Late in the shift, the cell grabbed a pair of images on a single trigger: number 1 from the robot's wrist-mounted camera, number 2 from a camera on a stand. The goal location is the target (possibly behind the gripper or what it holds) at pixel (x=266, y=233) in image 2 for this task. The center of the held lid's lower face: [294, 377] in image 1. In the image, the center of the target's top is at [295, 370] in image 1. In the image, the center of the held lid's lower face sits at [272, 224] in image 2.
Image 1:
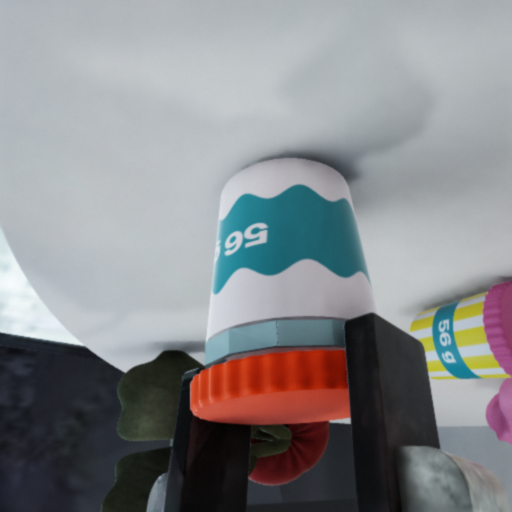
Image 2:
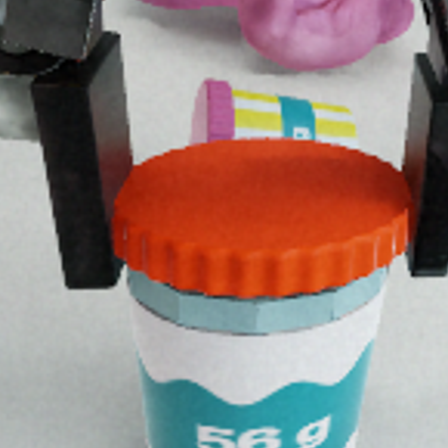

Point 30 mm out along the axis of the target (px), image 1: [303, 505]
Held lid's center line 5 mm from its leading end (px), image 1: [296, 397]
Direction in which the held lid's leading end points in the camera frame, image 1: [-0.05, -0.89, 0.46]
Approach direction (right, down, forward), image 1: [-0.02, -0.89, 0.45]
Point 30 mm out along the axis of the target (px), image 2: [273, 74]
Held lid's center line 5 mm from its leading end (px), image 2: [272, 199]
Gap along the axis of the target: 1.7 mm
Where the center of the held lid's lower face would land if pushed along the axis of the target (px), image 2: [271, 232]
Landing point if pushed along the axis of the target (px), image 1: [294, 370]
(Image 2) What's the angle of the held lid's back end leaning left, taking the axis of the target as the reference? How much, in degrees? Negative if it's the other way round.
+1
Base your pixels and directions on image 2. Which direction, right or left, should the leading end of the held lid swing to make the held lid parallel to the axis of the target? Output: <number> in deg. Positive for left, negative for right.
+1
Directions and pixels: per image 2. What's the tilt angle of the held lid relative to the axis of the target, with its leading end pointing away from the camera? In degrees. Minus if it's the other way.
-1
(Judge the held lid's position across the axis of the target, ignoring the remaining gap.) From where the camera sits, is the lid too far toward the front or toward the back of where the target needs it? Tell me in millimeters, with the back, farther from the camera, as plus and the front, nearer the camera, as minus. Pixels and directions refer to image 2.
+0.6 mm
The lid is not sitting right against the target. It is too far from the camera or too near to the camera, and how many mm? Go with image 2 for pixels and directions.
Too far from the camera, by 0.6 mm.
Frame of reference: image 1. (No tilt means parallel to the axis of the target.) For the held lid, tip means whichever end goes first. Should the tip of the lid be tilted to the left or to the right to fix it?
The tip should be tilted to the right.
